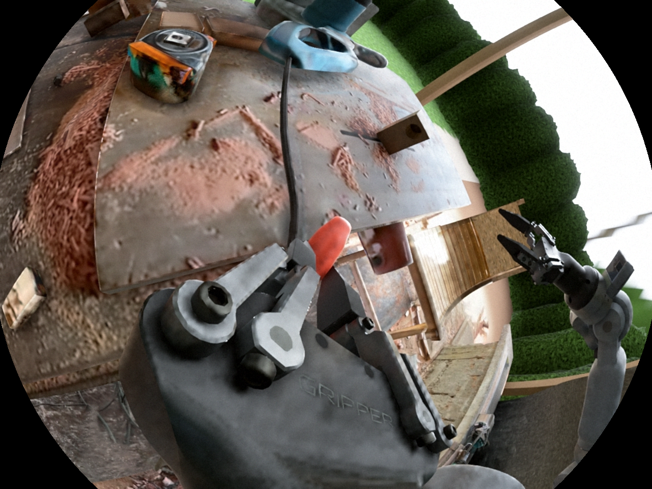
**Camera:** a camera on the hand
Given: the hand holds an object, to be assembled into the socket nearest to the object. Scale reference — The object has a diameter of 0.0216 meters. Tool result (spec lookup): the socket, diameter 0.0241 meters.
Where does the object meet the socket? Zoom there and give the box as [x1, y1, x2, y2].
[260, 60, 490, 290]
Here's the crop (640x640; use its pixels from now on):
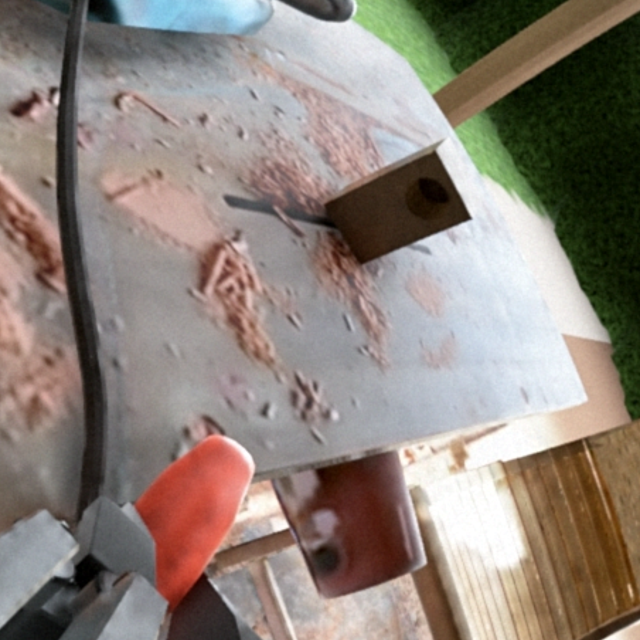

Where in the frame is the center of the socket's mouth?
[426, 199]

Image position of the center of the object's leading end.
[230, 455]

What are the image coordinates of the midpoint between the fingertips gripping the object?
[159, 539]

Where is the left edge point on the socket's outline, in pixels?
[404, 193]

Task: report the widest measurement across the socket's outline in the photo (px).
46 px

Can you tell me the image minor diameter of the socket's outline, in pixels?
41 px

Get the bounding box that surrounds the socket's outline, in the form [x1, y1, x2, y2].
[404, 177, 449, 220]

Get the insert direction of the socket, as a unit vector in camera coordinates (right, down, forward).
[0.49, -0.64, 0.59]

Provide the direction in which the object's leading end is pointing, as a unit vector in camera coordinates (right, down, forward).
[0.57, -0.75, 0.35]

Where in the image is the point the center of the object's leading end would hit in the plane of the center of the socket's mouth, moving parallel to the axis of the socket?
[425, 199]

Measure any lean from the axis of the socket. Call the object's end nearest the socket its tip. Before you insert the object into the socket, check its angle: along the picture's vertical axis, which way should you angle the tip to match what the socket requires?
Down

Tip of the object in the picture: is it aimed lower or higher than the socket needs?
higher

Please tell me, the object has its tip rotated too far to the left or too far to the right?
Too far to the right.

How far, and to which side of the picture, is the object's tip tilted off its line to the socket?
6° to the right

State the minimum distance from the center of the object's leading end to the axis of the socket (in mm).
1 mm
